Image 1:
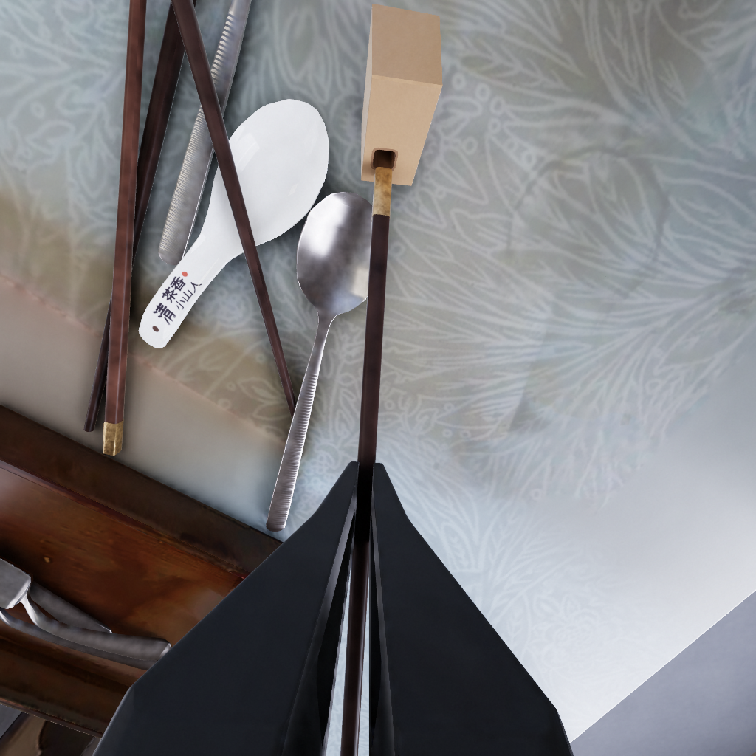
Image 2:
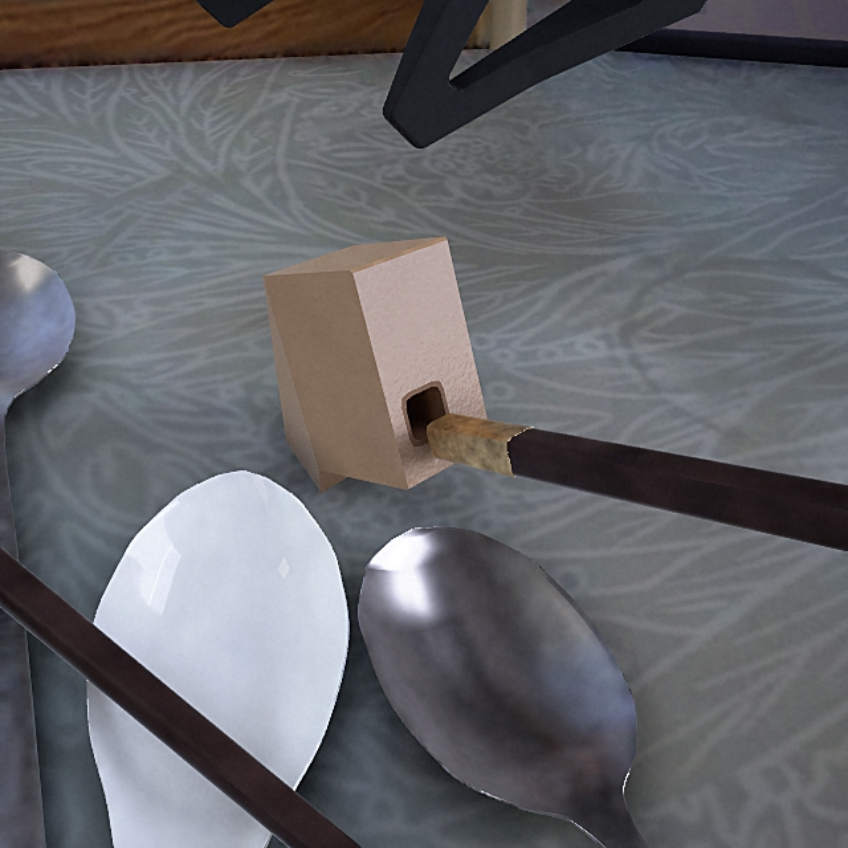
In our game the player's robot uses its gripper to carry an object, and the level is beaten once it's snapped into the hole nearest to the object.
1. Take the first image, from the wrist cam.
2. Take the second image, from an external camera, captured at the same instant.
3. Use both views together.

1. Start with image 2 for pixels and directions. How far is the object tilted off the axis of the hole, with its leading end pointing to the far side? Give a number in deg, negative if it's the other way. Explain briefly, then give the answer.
If it were straight, the object would be seen about 42° from end-on
It's seen about 39° from end-on
Its tail end leans 42 - 39 = 3° to the near side, so its leading end points to the far side
Answer: +3
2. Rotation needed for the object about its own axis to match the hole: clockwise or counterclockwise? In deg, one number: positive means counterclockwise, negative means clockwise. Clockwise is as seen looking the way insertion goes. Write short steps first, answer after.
Across its leading end, its midline runs from (435, 417) to (444, 452)
Matched to the hole, that would run from (436, 417) to (444, 452)
So it's rolled about 1° counterclockwise
Answer: -1
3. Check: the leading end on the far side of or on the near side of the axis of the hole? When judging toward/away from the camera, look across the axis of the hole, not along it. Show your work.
Image 2: leading end at (440, 435), hole at (426, 413)
Image 1: leading end at (383, 172), hole at (383, 159)
Let g be the gap along the axis, d the offset away from image 2's camera, and s the offset downward in image 2
s ≈ 3.5 mm
In image 2 it looks 2.9 mm out along the axis: 0.65 g + 0.76 d - 0.01 s = 2.9
In image 1 it looks -0.2 mm across the axis (right is positive): 0.8 d - 0.6 s = -0.2
Solving: g = 1.7 mm, d = 2.4 mm
Answer: far side
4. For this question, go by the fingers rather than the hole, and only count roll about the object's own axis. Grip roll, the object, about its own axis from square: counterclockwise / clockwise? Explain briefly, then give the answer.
Across its leading end, its midline runs from (435, 417) to (444, 452)
Square in the fingers, that would run from (434, 418) to (446, 451)
So it's rolled about 6° clockwise
Answer: clockwise
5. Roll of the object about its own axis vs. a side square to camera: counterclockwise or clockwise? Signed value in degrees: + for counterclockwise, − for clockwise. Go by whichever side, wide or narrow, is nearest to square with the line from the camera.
+32
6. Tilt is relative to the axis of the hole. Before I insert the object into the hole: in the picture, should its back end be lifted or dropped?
Lifted
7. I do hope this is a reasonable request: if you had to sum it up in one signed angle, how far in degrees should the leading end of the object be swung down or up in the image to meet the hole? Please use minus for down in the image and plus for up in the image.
-2°
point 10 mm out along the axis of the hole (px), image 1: (384, 181)
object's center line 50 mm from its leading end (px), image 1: (376, 286)
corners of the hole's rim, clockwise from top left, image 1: (374, 149), (396, 151), (392, 169), (372, 167)
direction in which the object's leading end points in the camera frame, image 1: [0.05, -0.98, 0.18]
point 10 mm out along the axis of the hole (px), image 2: (464, 418)
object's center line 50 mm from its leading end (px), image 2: (664, 480)
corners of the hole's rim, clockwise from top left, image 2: (403, 399), (438, 383), (448, 426), (414, 444)
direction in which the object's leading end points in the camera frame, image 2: [-0.61, -0.12, 0.79]
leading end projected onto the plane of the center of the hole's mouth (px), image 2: (433, 434)
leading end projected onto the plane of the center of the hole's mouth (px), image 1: (383, 168)
